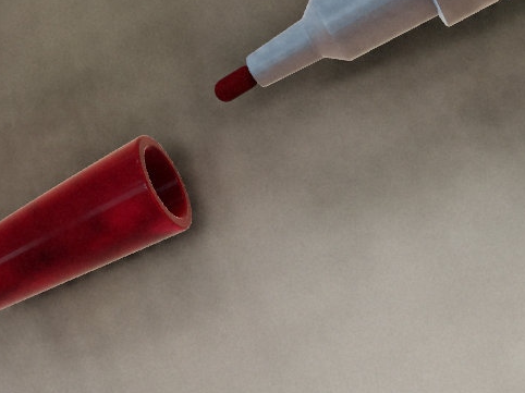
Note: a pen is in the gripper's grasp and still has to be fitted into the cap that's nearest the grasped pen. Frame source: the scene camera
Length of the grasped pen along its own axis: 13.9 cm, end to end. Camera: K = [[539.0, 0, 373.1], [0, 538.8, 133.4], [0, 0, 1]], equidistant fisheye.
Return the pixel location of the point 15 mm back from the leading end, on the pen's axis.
(301, 44)

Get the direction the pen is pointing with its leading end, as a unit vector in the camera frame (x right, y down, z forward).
[-0.87, 0.47, 0.16]

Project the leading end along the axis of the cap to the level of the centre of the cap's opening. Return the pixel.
(136, 137)

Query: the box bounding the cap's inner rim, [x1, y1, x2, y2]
[145, 146, 185, 216]

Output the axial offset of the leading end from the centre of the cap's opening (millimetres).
14.5

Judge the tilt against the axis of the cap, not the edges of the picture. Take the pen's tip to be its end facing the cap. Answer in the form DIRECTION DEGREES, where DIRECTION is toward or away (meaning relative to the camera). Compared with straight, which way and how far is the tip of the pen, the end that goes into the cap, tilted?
away 11

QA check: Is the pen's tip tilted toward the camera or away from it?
The tip is tilted 11° away from the camera.

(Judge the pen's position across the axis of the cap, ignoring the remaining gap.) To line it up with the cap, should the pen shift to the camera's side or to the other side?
the other side

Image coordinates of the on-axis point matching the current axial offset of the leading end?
(244, 142)

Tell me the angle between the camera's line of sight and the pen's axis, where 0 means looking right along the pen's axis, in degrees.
69

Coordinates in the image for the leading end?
(217, 95)

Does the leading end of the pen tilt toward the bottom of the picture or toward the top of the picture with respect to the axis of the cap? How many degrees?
4 deg down

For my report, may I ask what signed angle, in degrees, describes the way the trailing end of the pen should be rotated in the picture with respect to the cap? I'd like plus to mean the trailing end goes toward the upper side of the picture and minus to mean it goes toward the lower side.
-4°

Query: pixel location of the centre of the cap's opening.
(166, 181)
